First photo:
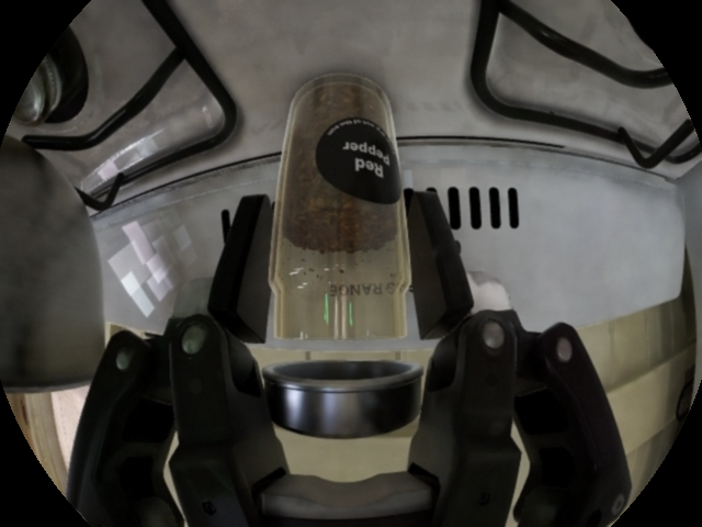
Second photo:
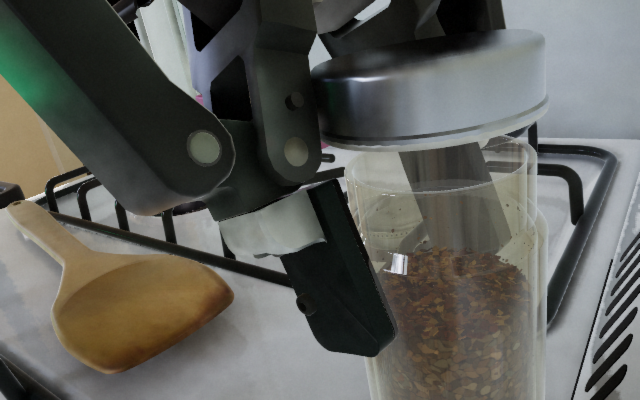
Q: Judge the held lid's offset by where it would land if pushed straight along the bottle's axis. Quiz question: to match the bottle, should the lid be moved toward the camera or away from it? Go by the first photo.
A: Away from it
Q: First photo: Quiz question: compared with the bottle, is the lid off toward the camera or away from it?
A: Toward it
